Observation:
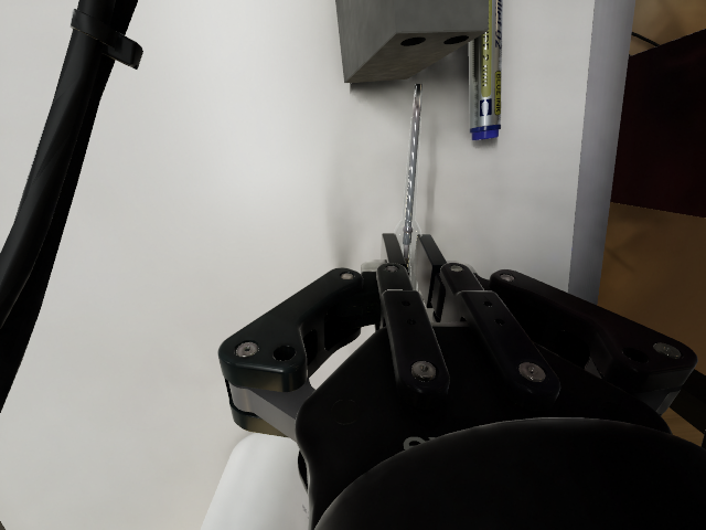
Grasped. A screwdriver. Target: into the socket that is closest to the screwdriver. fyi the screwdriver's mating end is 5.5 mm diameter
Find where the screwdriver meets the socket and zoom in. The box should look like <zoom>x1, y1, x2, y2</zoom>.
<zoom>330, 10, 500, 180</zoom>
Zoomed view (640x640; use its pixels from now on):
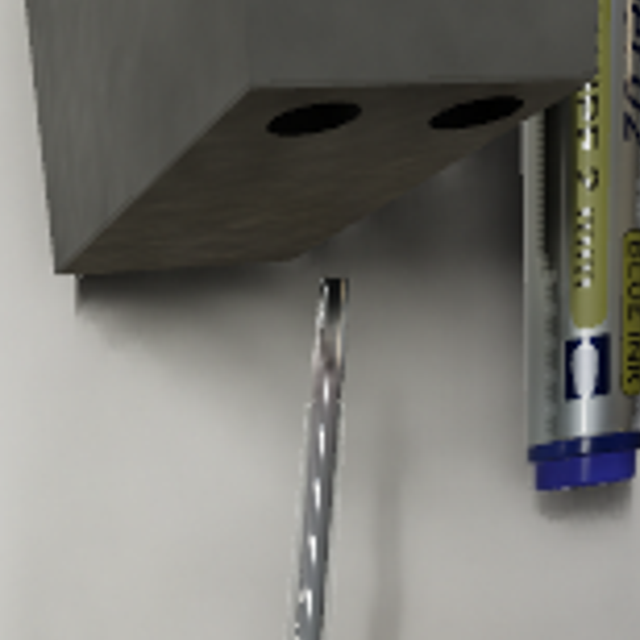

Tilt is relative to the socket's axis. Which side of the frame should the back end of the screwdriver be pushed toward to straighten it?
Right

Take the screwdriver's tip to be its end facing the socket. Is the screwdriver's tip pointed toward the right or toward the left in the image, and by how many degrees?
Toward the right, 8°

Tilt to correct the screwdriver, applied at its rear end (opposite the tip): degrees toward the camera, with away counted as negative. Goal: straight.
-4°

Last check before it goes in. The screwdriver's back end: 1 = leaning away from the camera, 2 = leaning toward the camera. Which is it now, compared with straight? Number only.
2

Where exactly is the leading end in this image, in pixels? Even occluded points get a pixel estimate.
(335, 279)

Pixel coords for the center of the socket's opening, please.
(313, 119)

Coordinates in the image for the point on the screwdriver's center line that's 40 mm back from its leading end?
(309, 625)

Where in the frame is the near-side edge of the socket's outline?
(312, 104)

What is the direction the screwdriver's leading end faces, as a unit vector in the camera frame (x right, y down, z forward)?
[0.03, -0.96, -0.27]

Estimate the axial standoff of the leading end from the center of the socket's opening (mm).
16.2 mm

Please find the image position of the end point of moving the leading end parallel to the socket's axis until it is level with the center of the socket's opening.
(327, 122)

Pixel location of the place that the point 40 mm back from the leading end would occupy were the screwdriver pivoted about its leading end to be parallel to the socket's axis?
(351, 622)
